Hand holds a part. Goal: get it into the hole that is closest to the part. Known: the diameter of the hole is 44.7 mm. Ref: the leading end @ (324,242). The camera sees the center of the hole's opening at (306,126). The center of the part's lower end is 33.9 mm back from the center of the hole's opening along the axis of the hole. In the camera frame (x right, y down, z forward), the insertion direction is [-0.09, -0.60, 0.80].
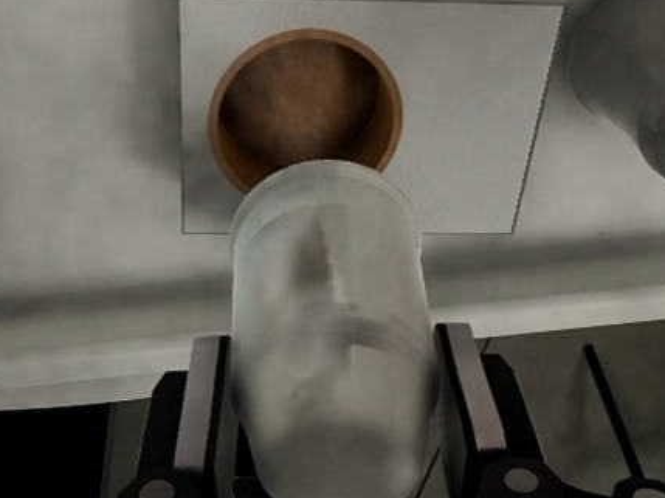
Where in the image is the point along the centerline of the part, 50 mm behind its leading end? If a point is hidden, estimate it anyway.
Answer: (335,392)
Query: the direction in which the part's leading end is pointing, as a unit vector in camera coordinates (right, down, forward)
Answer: [-0.01, -0.62, 0.78]
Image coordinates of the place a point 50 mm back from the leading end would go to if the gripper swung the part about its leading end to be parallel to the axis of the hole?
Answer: (357,385)
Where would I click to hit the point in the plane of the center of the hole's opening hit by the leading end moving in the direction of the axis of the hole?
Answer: (309,173)
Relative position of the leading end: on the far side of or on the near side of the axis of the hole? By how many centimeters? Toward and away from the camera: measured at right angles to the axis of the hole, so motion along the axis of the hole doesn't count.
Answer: far side, 1.33 cm
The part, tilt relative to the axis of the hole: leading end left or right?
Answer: right
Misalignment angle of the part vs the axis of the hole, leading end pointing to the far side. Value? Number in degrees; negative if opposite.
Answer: -1
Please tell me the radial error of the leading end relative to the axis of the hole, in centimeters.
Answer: 1.35 cm
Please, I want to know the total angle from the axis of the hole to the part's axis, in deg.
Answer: 5°
